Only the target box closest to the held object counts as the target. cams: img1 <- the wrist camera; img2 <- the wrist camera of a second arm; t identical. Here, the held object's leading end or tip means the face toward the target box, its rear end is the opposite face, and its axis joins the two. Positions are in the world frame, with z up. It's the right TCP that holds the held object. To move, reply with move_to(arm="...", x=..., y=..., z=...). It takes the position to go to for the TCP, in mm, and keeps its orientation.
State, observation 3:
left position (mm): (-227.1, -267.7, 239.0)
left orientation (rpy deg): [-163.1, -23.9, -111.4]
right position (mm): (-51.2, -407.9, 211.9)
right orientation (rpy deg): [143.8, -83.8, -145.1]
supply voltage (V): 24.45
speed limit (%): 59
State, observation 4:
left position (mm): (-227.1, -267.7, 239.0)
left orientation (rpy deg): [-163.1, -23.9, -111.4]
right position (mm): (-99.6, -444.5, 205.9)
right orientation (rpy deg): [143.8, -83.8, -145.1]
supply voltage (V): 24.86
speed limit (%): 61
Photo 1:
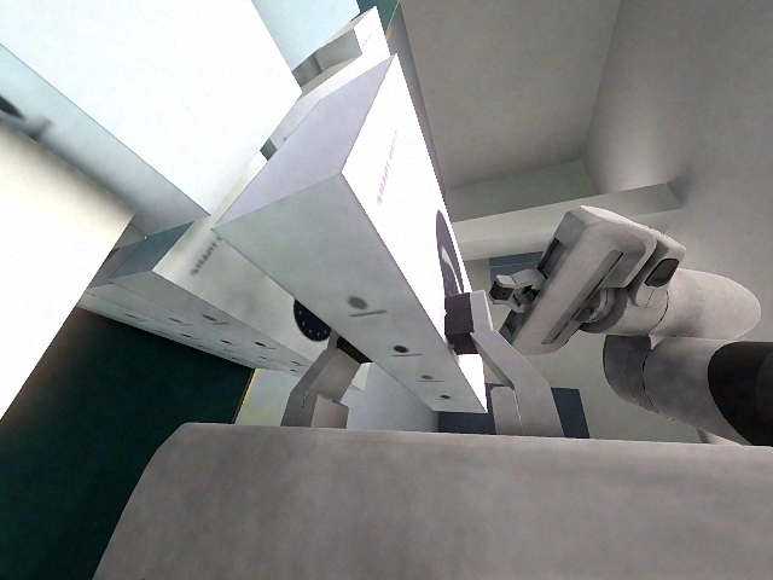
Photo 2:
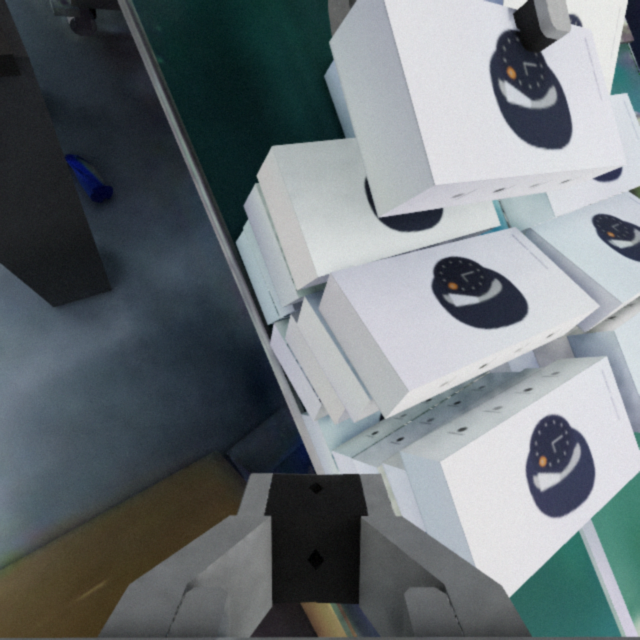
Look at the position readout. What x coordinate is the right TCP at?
-99.6
